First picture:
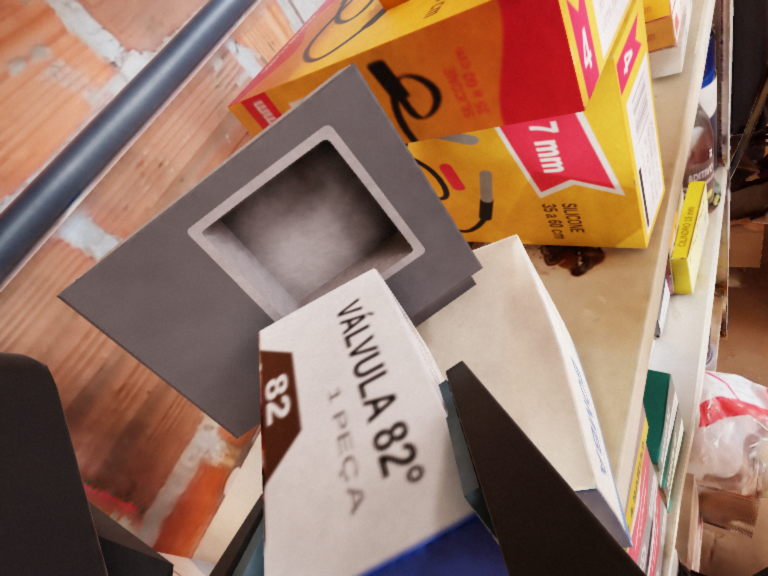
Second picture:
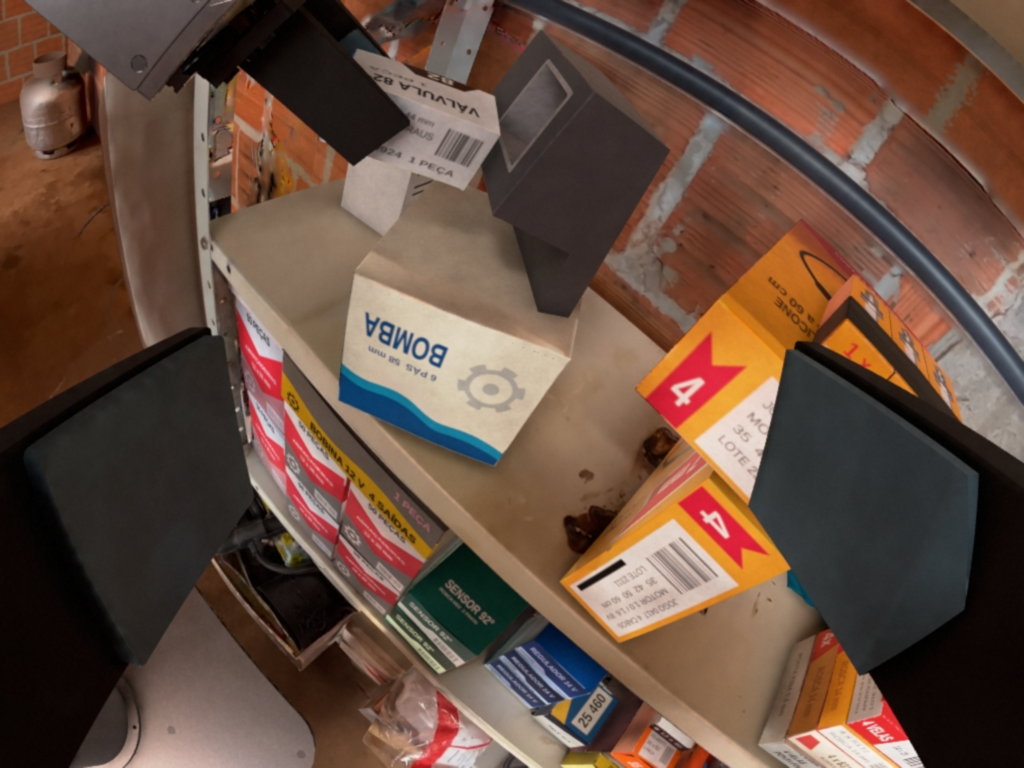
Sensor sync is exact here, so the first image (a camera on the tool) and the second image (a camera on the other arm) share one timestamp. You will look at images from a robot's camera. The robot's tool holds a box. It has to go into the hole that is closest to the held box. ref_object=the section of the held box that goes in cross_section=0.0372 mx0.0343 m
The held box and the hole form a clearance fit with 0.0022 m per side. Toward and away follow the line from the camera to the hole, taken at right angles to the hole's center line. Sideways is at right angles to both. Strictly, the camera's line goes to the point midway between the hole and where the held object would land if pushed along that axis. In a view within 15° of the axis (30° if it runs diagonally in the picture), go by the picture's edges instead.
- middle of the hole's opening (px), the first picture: [313, 241]
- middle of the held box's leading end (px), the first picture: [348, 340]
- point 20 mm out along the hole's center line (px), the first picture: [315, 269]
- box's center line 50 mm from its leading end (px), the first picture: [392, 494]
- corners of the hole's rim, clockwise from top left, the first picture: [200, 232], [330, 132], [413, 250], [298, 333]
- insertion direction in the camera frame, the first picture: [-0.18, -0.41, 0.90]
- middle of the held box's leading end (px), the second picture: [479, 142]
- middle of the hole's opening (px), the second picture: [529, 111]
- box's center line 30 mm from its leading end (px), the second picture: [420, 119]
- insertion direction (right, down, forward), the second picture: [0.80, 0.23, 0.55]
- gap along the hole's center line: 6.5 mm
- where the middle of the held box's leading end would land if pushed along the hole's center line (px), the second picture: [491, 148]
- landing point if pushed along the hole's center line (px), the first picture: [346, 329]

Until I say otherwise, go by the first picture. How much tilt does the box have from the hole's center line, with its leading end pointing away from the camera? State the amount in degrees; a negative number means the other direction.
-5

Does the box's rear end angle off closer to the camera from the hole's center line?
no

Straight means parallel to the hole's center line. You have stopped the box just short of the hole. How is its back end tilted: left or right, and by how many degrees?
Right, 3°

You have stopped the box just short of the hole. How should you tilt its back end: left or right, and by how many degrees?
Left, 3°

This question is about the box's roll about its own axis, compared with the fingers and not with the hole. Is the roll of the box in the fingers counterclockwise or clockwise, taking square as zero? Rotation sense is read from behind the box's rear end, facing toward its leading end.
clockwise

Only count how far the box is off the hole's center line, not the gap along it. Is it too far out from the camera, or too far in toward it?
Too far out from the camera, 28.4 mm.

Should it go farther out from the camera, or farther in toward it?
Farther in toward the camera, 28.4 mm.

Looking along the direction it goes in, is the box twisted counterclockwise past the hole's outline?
No.

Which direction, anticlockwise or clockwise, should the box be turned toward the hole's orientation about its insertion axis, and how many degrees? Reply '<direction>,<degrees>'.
anticlockwise,7

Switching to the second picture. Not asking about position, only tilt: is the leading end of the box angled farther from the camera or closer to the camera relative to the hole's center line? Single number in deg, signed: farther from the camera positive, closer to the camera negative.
-1
